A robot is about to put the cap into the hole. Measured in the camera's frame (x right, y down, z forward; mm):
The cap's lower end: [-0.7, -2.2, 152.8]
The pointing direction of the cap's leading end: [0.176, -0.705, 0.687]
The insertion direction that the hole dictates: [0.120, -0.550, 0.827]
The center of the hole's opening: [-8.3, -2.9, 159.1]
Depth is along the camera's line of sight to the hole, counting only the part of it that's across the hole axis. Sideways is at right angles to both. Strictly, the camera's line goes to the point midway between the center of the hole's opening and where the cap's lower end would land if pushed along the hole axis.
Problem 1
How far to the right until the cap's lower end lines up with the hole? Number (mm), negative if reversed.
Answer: -7.3
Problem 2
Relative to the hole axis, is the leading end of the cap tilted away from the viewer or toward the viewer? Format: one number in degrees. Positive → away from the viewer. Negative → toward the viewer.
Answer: -12
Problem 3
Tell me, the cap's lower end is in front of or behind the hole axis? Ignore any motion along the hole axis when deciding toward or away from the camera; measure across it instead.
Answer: In front
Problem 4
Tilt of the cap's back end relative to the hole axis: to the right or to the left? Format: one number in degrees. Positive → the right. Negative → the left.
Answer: -1
